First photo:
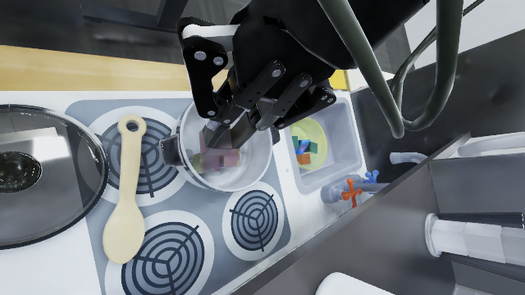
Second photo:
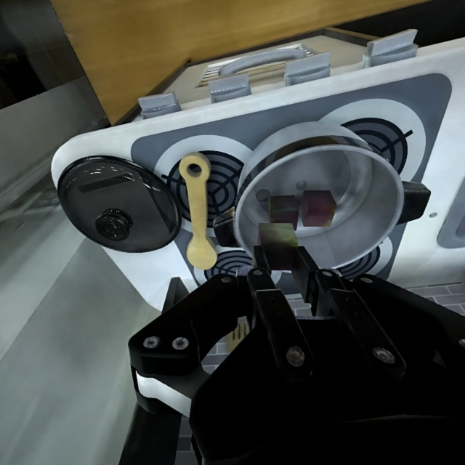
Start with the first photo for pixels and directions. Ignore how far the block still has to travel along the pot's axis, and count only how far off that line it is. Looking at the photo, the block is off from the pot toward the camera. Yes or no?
Yes

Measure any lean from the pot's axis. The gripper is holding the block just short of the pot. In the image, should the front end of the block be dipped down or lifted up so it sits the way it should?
up

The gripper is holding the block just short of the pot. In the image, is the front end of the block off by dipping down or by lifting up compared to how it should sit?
down
